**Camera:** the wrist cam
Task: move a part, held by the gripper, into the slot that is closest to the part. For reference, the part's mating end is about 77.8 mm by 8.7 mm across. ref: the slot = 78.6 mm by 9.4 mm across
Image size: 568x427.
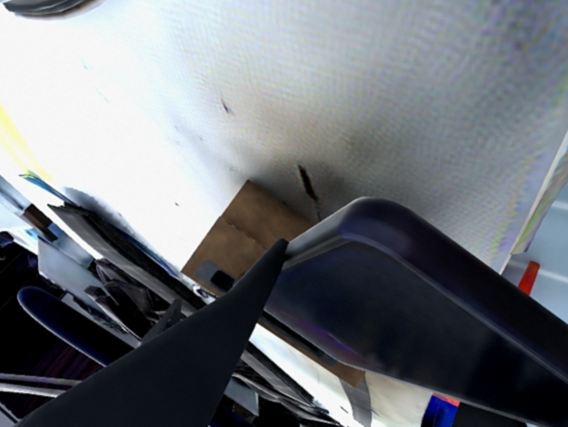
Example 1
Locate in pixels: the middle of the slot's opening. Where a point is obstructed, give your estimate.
[270, 314]

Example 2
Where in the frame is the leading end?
[290, 319]

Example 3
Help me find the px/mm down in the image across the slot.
1.8

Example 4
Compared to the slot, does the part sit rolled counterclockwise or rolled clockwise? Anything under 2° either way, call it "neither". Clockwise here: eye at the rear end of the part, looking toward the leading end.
neither

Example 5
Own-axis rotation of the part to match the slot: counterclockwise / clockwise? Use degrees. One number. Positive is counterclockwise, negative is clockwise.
1

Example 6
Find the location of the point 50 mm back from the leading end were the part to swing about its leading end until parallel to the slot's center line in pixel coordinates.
[311, 345]

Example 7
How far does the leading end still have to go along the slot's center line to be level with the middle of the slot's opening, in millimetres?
Hard to tell when looking along the axis: about 0 to 16 mm. A side view would settle it.

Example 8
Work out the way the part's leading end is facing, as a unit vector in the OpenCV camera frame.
[-0.25, 0.26, 0.93]

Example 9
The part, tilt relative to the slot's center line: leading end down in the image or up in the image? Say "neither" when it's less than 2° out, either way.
down

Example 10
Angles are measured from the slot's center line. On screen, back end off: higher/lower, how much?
Higher, 11°

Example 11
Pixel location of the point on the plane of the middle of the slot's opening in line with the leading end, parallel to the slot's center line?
[289, 318]

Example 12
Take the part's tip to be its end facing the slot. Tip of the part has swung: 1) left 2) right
1

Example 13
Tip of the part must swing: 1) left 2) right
2

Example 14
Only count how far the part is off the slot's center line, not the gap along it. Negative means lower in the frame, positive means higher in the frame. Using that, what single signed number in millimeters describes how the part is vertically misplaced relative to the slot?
-2.6 mm

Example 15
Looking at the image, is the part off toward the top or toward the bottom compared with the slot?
It's off toward the bottom of the image.

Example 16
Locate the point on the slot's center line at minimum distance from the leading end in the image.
[271, 315]

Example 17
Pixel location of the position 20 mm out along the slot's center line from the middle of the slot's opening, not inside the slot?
[275, 322]
